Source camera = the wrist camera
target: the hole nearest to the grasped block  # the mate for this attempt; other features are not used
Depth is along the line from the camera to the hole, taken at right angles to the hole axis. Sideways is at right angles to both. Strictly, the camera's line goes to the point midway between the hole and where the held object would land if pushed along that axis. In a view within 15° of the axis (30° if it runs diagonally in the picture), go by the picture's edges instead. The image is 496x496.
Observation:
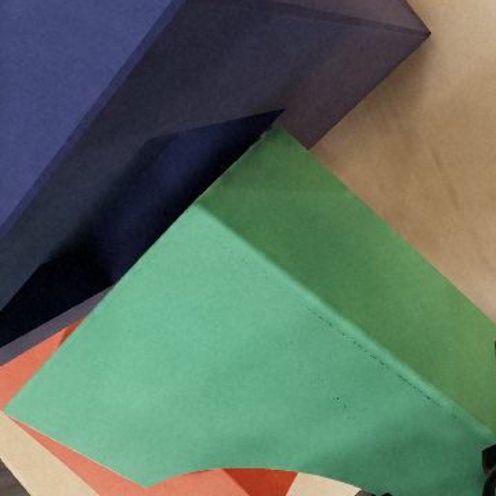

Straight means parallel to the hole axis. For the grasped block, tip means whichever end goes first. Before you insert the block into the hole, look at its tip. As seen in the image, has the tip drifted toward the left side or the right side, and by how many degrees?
The left side, 10 degrees
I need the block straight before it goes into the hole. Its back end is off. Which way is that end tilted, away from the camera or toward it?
Away from the camera.
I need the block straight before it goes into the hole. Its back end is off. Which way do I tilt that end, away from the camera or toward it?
Toward the camera.
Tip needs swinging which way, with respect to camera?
Away from the camera.
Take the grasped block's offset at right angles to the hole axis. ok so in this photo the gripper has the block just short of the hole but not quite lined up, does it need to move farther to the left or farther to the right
farther to the right
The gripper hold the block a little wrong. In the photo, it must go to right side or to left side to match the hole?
Right side
